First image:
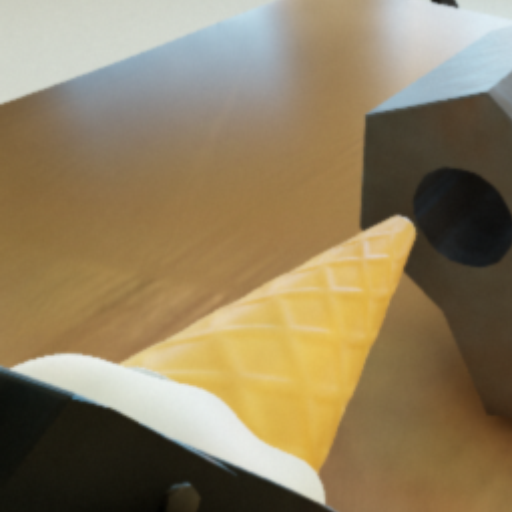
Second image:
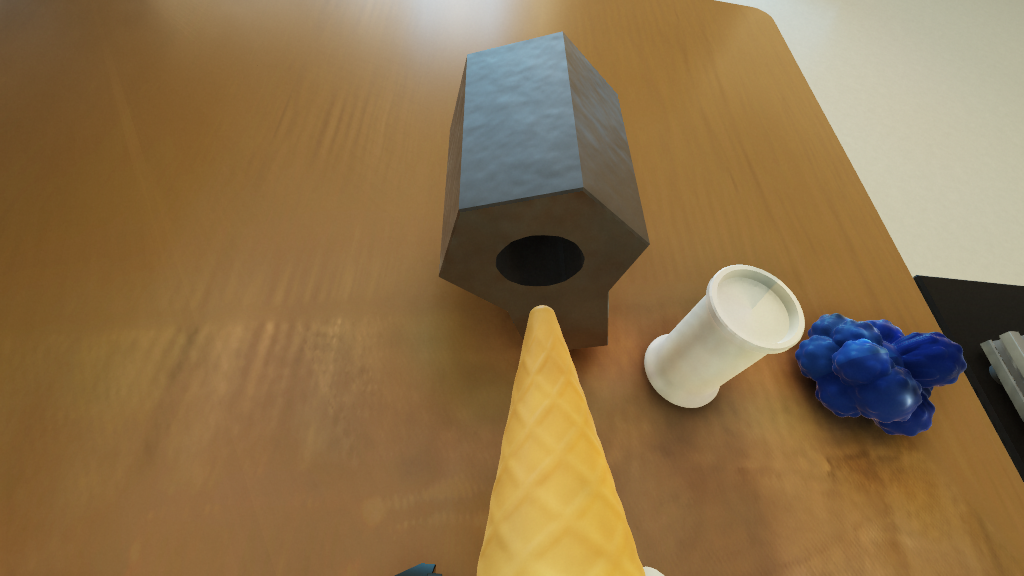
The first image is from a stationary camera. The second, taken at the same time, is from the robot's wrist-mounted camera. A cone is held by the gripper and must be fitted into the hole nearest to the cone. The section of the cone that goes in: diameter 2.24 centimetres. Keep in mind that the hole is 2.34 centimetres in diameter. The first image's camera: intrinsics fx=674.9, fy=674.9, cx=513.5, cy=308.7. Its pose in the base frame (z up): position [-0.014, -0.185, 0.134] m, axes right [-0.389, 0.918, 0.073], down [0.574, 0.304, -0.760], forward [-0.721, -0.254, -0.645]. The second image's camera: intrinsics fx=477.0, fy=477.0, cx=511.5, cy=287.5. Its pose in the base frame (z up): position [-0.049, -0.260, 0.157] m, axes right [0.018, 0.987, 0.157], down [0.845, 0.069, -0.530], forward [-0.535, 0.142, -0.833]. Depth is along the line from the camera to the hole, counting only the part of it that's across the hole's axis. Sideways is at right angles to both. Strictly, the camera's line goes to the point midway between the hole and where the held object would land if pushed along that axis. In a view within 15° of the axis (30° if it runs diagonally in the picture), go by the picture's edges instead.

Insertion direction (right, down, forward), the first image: [0.39, -0.57, 0.72]
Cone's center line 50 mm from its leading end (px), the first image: (218, 433)
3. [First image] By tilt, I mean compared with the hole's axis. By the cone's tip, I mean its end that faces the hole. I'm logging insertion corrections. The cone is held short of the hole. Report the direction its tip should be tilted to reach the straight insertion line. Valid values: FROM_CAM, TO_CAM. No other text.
FROM_CAM
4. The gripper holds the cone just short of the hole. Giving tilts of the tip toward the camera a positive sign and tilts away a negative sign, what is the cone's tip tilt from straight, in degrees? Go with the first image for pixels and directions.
+2°
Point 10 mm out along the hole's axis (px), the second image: (541, 295)
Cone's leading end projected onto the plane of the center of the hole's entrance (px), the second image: (537, 241)
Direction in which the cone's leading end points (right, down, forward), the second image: [-0.03, -0.88, 0.48]
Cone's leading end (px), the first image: (406, 224)
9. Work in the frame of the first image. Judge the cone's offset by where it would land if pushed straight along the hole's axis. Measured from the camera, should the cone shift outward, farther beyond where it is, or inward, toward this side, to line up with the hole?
Outward
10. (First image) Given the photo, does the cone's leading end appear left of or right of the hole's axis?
Left
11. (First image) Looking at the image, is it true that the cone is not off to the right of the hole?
Yes
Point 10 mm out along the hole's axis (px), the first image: (440, 243)
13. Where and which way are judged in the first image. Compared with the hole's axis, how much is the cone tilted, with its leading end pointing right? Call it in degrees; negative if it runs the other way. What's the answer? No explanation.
-3
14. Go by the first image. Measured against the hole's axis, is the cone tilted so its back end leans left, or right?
Right
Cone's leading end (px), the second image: (541, 307)
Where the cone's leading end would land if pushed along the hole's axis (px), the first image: (453, 179)
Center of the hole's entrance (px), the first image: (462, 219)
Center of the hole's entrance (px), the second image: (539, 262)
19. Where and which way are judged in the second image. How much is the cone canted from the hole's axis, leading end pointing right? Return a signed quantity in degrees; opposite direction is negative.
0
